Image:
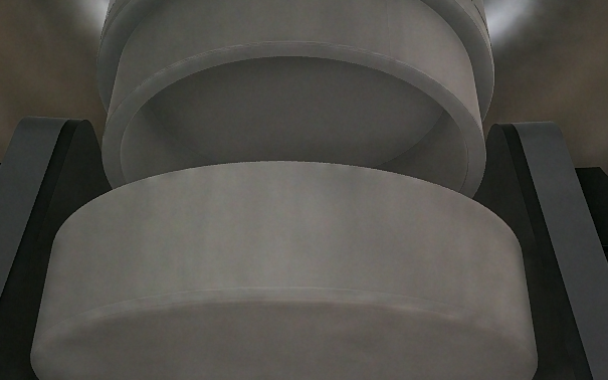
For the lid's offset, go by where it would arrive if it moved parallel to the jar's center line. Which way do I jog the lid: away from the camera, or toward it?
toward
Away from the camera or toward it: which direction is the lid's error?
Away from the camera.
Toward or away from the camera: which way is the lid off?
Away from the camera
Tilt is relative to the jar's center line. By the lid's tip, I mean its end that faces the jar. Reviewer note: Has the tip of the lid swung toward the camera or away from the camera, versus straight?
The tip has swung 6° toward the camera.
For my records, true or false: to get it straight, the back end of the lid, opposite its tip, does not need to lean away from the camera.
True
